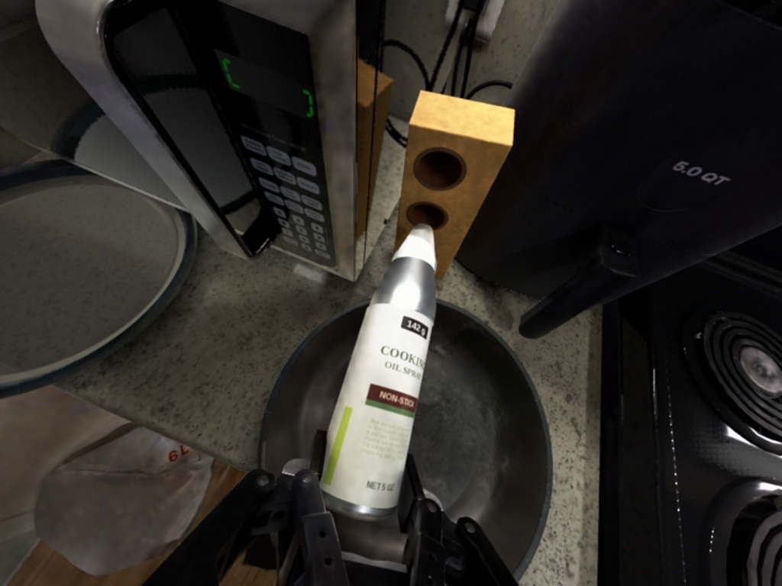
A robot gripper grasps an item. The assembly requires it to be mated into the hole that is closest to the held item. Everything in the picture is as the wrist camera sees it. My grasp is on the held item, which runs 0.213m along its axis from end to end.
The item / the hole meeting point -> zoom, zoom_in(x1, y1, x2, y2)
zoom_in(310, 160, 520, 370)
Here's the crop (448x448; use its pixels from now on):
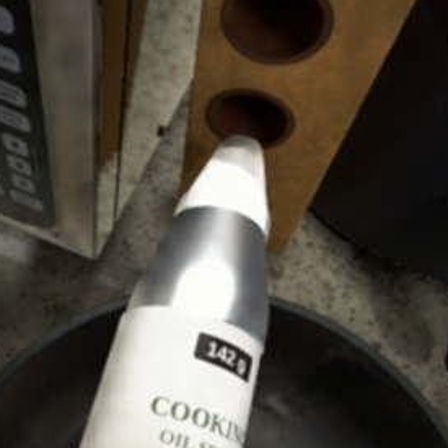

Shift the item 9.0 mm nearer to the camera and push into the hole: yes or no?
No. That move goes the wrong way. Move the item 9.0 mm further from the camera. Then slide it straight in.
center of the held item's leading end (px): [242, 145]
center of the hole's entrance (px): [249, 120]
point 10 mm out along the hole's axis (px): [245, 137]
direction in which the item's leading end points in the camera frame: [0.25, -0.87, 0.42]
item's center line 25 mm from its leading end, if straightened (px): [231, 191]
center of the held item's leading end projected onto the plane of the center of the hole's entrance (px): [251, 107]
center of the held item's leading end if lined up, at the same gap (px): [239, 158]
